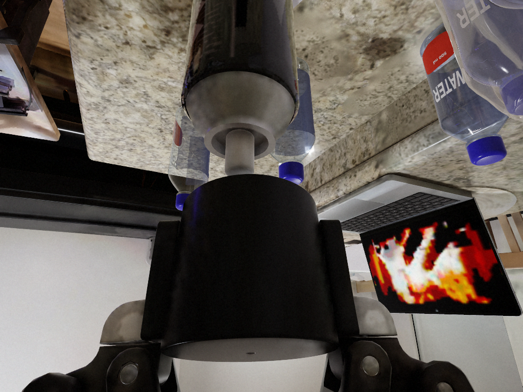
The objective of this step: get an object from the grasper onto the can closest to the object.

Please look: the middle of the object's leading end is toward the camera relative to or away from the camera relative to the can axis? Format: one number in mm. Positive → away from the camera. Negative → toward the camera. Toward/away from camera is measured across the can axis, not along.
3
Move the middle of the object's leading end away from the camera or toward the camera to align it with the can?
toward
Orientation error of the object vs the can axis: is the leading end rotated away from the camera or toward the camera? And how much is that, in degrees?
away, 15°
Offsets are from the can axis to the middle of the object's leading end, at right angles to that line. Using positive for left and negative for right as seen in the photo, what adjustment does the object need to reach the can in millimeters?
+5 mm
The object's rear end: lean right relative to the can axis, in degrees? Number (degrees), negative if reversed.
0
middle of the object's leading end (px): [250, 215]
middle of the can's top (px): [239, 174]
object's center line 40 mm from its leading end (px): [250, 325]
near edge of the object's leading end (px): [252, 173]
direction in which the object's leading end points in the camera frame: [-0.03, -0.81, 0.59]
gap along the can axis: 16 mm
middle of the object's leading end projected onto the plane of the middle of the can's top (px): [250, 177]
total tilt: 15°
